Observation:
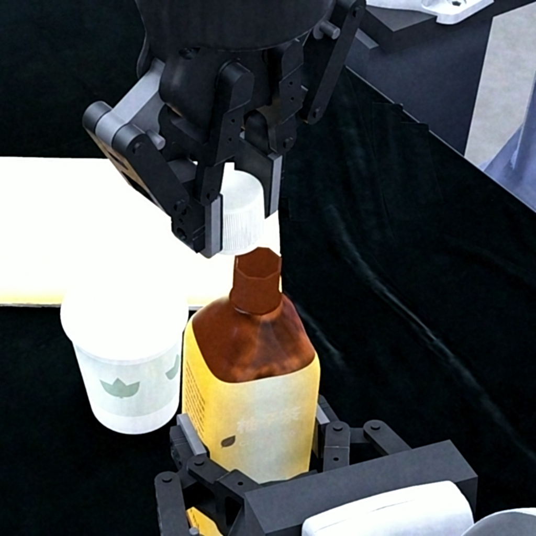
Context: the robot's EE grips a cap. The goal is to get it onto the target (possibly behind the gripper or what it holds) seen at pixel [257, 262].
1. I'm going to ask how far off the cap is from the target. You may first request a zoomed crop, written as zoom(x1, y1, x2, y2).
zoom(120, 170, 320, 370)
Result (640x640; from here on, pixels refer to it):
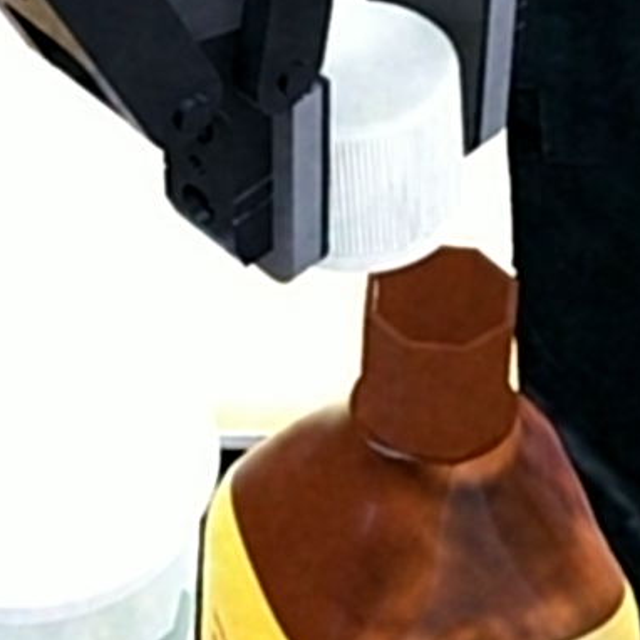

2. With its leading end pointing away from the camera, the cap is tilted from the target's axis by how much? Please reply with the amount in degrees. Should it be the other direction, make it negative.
0

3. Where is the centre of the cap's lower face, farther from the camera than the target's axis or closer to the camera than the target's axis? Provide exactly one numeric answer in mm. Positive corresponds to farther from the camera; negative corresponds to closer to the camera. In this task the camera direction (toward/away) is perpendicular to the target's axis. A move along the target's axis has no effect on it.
-3.0

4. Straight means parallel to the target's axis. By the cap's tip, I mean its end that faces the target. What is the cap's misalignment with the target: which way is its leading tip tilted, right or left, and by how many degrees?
Right, 5 degrees

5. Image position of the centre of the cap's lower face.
(360, 202)

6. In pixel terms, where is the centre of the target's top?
(440, 296)

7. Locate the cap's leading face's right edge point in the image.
(464, 201)

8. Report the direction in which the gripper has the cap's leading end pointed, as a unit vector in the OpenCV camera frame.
[0.03, 0.72, 0.70]

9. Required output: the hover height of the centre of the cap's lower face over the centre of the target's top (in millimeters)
20.3

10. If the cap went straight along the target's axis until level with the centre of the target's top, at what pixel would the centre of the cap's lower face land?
(355, 306)
